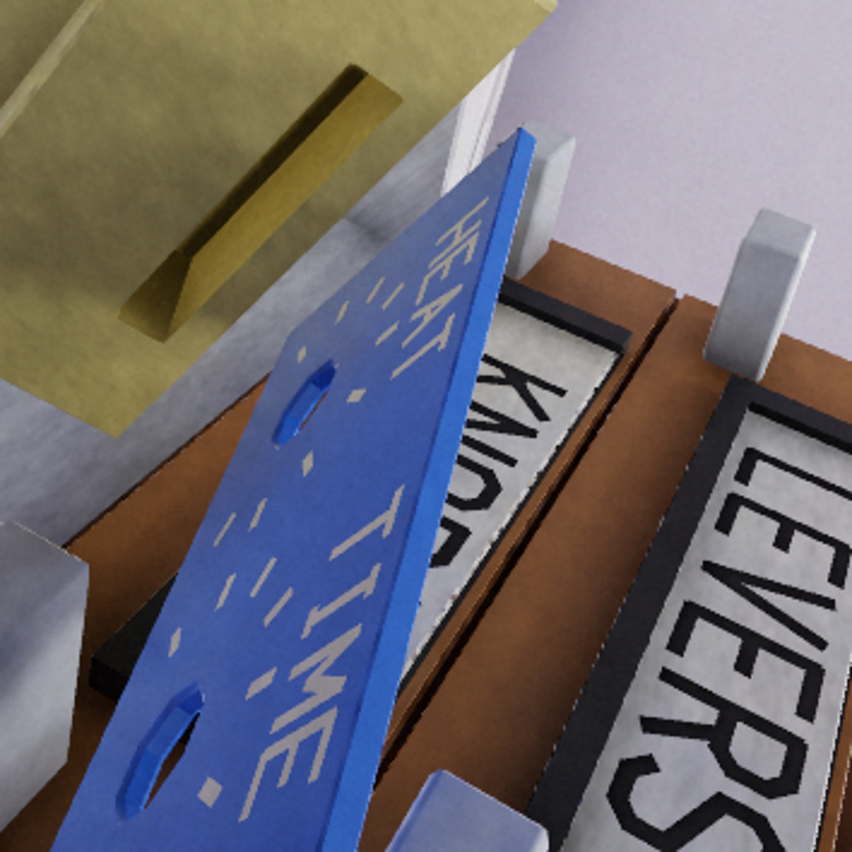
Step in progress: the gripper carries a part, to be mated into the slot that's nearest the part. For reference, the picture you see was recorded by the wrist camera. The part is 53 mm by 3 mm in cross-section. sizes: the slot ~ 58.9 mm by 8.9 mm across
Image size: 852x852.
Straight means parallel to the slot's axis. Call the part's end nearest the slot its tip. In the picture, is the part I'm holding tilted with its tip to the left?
No
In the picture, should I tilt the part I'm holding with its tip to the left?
Yes
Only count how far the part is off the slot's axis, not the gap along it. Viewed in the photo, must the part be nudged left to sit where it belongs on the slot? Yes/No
Yes
